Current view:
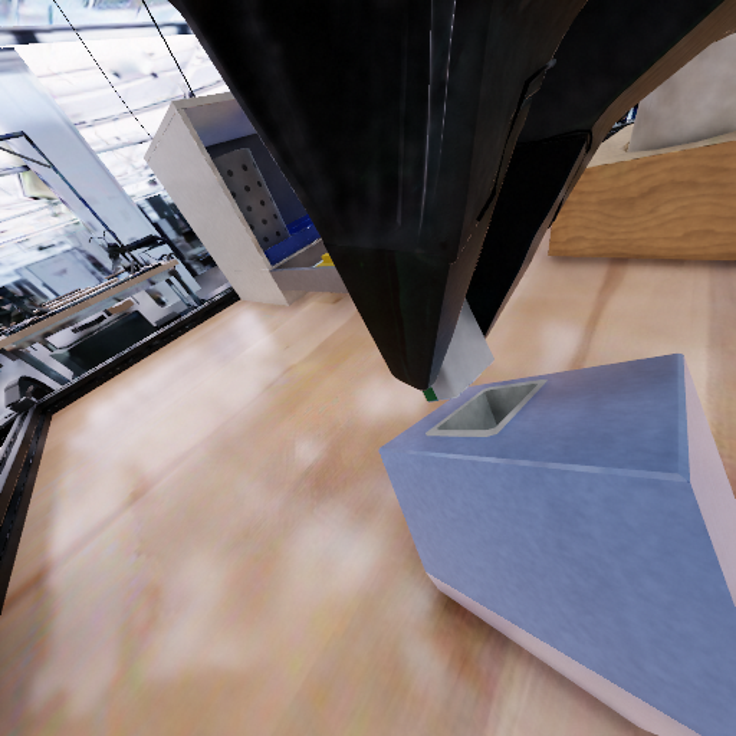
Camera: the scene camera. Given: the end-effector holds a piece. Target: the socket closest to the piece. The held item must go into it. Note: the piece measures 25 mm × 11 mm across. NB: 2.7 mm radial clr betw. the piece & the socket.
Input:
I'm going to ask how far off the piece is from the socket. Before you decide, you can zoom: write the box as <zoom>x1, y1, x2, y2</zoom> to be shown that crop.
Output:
<zoom>370, 320, 600, 550</zoom>
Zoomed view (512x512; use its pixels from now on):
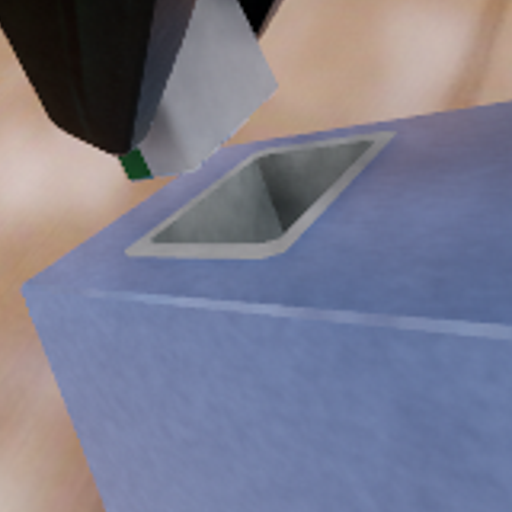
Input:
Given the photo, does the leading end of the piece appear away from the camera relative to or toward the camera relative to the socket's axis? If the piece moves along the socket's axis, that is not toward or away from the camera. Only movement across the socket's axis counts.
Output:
away
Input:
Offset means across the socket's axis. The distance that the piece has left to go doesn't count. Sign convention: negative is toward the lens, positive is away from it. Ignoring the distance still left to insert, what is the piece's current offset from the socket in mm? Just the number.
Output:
3
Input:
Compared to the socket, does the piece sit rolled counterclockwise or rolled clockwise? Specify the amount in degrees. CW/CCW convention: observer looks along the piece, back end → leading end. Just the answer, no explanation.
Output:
0 deg
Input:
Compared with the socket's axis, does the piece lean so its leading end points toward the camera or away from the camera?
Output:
away
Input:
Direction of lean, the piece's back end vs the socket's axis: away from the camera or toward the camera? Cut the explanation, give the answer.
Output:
toward
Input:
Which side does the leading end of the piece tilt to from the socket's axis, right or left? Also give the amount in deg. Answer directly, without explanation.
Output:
5 deg right
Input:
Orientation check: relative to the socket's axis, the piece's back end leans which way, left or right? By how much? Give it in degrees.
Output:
5 deg left
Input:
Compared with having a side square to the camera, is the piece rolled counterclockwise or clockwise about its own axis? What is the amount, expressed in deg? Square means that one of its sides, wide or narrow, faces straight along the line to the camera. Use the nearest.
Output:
36 deg clockwise
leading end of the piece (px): x=208, y=135
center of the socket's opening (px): x=265, y=189
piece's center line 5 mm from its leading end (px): x=191, y=102
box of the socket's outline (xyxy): [144, 139, 377, 244]
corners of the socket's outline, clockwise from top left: x=144, y=244, x=259, y=155, x=377, y=139, x=274, y=243
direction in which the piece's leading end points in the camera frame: [0.46, 0.89, 0.07]
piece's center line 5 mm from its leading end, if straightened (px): x=194, y=100
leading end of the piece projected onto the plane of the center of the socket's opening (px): x=229, y=192
